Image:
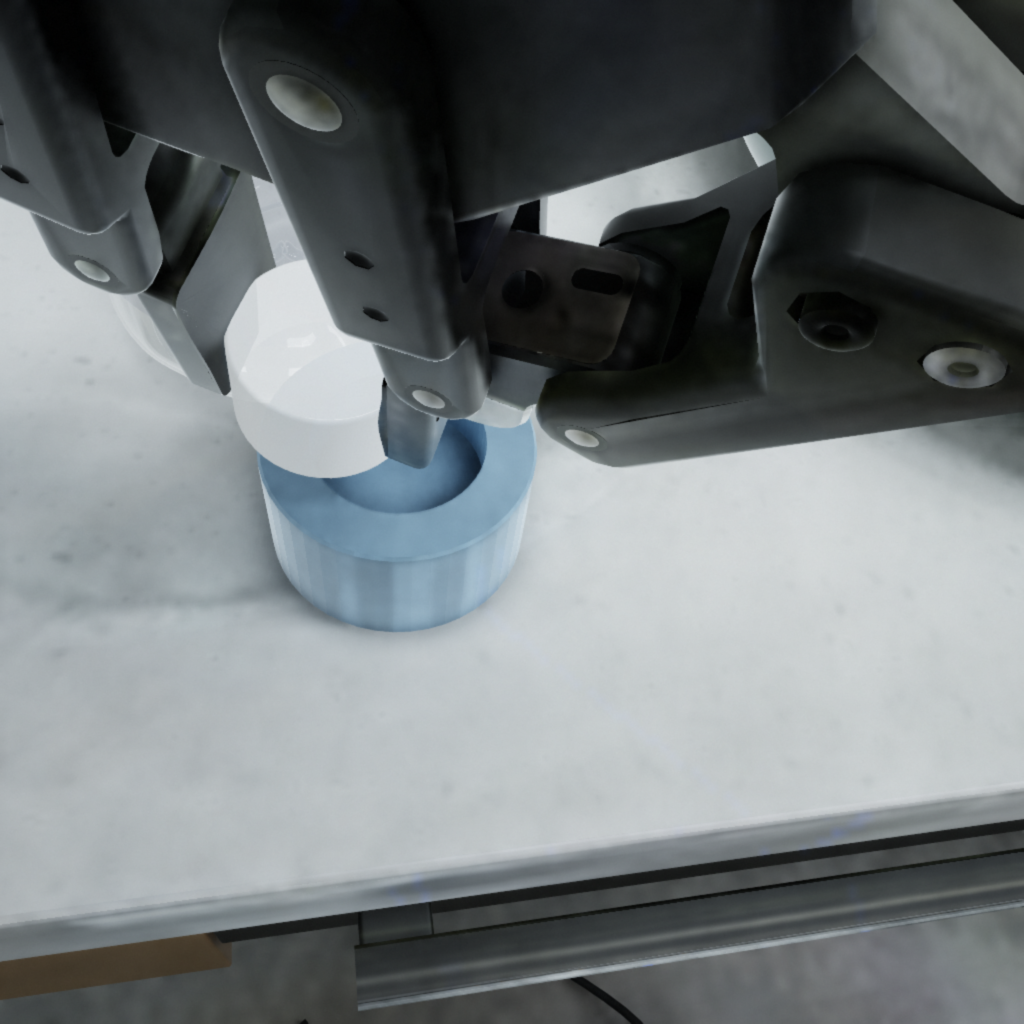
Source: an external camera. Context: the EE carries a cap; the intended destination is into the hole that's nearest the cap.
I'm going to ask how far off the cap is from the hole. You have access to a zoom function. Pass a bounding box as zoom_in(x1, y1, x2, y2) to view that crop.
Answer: zoom_in(0, 40, 580, 620)
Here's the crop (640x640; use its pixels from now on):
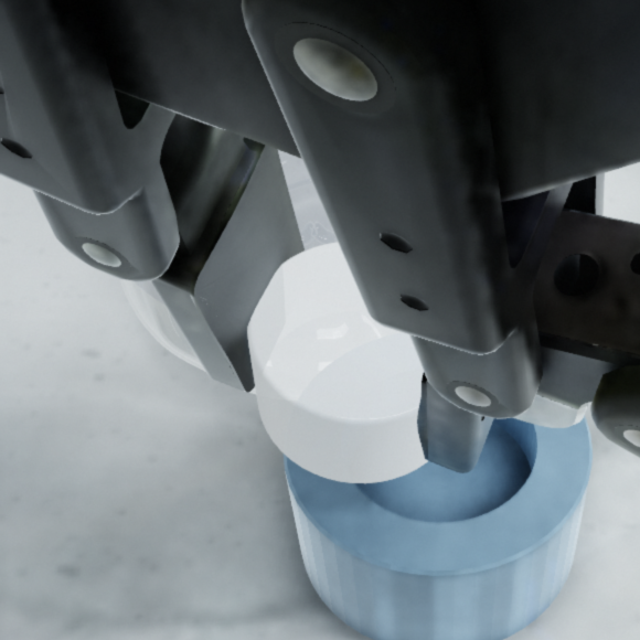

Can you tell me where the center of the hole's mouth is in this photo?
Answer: (440, 440)

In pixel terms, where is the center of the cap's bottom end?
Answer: (360, 394)

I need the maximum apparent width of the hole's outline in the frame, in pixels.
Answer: 196 px

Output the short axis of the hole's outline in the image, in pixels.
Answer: 155 px

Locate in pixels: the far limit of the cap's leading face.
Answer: (358, 311)

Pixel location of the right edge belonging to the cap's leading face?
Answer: (459, 394)

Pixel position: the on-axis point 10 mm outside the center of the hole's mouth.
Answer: (440, 400)

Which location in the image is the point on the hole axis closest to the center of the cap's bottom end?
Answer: (440, 402)

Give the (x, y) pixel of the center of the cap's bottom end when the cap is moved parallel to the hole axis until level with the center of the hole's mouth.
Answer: (363, 433)

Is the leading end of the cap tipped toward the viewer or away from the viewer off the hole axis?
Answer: away

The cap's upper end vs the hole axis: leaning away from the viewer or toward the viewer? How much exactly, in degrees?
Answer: toward, 9°

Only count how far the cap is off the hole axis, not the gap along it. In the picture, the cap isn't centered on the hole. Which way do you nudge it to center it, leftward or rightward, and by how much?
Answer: Rightward, 11.8 mm

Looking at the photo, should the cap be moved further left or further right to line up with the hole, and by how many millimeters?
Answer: Further right, 11.8 mm

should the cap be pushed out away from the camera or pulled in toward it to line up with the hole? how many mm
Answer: pulled in toward the camera, 2.1 mm

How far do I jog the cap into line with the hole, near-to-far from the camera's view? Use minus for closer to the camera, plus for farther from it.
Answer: -2.1 mm
